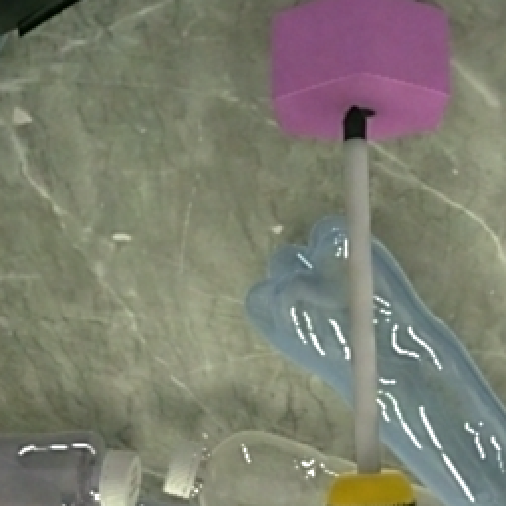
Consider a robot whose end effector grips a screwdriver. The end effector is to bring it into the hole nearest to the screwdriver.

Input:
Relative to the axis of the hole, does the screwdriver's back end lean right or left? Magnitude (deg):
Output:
Right, 0.5 degrees
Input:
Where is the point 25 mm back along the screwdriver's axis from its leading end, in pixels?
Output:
[356, 186]
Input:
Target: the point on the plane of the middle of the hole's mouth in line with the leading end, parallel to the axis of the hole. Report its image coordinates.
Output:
[354, 105]
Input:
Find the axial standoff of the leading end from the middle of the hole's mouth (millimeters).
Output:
0.6 mm
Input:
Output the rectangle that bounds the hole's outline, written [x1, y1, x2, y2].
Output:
[346, 108, 374, 118]
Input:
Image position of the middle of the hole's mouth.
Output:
[360, 113]
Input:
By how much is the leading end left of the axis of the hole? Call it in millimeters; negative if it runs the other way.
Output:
+1.6
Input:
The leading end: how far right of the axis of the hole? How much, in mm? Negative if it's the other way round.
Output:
-1.6
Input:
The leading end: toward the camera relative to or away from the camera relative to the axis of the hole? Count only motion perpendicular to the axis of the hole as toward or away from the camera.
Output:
Toward
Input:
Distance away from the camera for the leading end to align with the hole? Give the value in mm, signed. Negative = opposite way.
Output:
+6.2
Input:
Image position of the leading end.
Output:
[354, 107]
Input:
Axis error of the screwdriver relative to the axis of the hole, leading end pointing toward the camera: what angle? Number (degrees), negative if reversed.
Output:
-8.2
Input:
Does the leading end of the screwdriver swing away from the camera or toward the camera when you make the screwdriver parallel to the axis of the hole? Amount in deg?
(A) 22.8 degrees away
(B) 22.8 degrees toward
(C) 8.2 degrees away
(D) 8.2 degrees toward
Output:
D
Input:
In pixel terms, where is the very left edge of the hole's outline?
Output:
[346, 114]
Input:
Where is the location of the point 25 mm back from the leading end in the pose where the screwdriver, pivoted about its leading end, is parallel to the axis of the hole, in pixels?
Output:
[355, 190]
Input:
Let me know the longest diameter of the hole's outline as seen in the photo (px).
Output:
28 px
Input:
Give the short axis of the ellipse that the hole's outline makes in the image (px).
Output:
10 px
